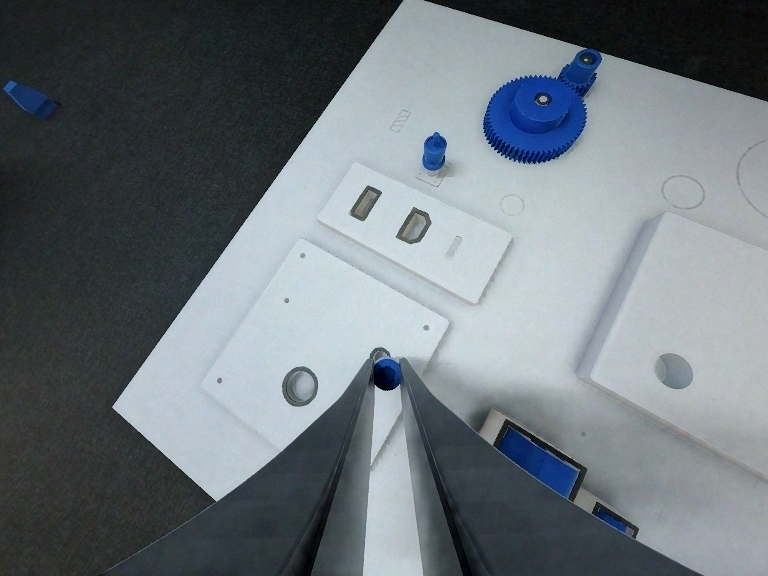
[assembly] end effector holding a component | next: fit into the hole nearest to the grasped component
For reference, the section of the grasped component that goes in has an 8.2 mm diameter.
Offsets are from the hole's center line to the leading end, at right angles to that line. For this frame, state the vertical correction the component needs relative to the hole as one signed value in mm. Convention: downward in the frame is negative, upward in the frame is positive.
+2 mm

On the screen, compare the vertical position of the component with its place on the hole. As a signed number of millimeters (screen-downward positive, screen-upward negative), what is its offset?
+2 mm

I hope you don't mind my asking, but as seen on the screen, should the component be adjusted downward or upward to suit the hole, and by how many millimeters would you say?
Upward, 2 mm

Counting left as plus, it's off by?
-5 mm

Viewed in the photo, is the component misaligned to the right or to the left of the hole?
Right

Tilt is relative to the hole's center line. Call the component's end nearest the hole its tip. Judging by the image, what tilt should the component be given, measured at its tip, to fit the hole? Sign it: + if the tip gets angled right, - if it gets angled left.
5°

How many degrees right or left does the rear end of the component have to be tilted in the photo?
5° left.

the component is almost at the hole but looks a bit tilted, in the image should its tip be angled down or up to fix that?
its tip should be angled down.
